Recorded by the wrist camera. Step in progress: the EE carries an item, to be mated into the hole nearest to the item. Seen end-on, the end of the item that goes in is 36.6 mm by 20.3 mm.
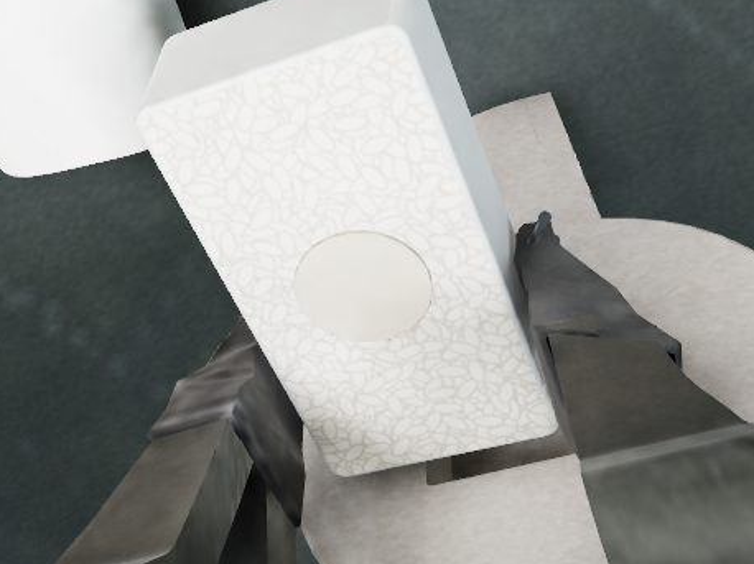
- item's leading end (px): (447, 413)
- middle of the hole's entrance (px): (542, 404)
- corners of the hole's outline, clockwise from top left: (423, 381), (656, 323), (679, 430), (426, 487)
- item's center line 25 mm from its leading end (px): (393, 295)
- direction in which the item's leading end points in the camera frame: [0.38, 0.72, 0.58]
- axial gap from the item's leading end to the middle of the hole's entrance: 3 mm
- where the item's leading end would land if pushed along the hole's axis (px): (454, 426)
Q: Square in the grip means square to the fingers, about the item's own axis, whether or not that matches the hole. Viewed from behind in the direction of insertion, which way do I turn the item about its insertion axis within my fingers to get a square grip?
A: Anticlockwise
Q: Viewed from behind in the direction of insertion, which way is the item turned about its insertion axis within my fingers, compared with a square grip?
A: Clockwise
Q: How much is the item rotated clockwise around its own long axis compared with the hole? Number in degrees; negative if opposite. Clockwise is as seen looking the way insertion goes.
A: 1
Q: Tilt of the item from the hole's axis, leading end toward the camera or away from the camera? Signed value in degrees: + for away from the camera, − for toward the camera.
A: -5
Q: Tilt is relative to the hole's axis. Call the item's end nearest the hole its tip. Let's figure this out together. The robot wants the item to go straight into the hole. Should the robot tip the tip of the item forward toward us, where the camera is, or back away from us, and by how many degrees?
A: Back away from us, 5 degrees.
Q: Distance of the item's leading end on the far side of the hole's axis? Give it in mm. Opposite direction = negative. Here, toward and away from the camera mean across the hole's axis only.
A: 4
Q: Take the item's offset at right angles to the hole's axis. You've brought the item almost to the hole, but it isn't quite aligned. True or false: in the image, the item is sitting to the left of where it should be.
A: True
